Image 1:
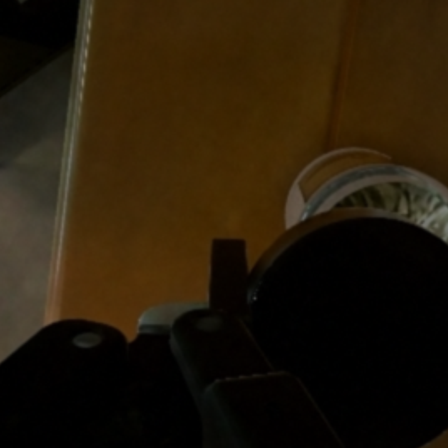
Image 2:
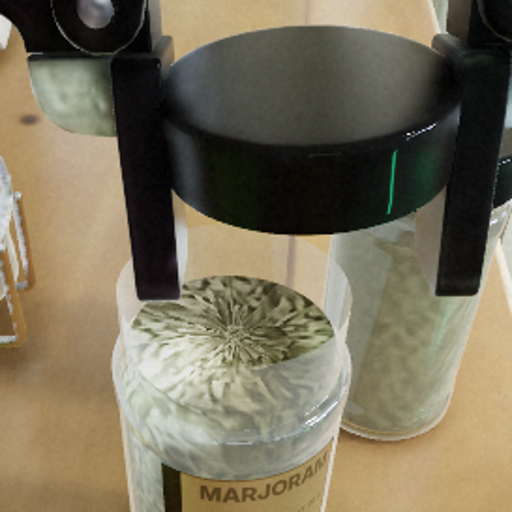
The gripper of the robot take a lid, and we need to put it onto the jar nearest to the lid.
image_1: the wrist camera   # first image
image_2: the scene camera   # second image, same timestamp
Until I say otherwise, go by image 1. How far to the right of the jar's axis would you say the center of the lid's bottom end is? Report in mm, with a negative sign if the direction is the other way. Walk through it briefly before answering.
Leading end at (353, 322), jar at (387, 262)
Gap along the axis ≈ 32.2 mm
Pushed straight on, it lands at (338, 283)
Its miss has a component of 48.3 px left
Scale that way ≈ 4.37 px/mm
Offset = 48.3 / 4.37 = 11.1 mm
Final answer: -11.1
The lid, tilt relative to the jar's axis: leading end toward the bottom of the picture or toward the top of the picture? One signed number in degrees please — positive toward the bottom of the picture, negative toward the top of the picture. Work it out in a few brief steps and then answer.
Leading end at (353, 322)
10 mm back along its center line: (365, 339)
If it were straight, that would be at (360, 338)
The difference has a component of 0.5 px toward the bottom of the picture
At about 5.48 px/mm, that's 0.5 / 5.48 = 0.1 mm
Its rear end leans asin(0.1 / 10) = 1° that way, so its leading end points toward the top of the picture
Final answer: -1
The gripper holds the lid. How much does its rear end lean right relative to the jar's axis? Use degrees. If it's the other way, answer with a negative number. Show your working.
Leading end at (353, 322)
10 mm back along its center line: (365, 339)
If it were straight, that would be at (360, 338)
The difference has a component of 5.5 px right
At about 5.66 px/mm, that's 5.5 / 5.66 = 1.0 mm
Its rear end leans asin(1.0 / 10) = 6° that way, so its leading end points left
Final answer: 6
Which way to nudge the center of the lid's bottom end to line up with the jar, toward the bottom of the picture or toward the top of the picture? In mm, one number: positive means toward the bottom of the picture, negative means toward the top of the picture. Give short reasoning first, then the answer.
Leading end at (353, 322), jar at (387, 262)
Gap along the axis ≈ 32.2 mm
Pushed straight on, it lands at (338, 283)
Its miss has a component of 21.3 px toward the bottom of the picture
Scale that way ≈ 4.28 px/mm
Offset = 21.3 / 4.28 = 5.0 mm
Final answer: -5.0
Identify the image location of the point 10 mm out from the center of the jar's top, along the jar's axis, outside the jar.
(394, 272)
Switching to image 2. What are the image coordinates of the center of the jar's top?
(233, 336)
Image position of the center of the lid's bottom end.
(308, 158)
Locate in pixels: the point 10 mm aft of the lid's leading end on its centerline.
(307, 95)
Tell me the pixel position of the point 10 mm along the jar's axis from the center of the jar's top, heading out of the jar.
(235, 291)
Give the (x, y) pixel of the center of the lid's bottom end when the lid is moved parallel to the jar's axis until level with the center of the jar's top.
(292, 318)
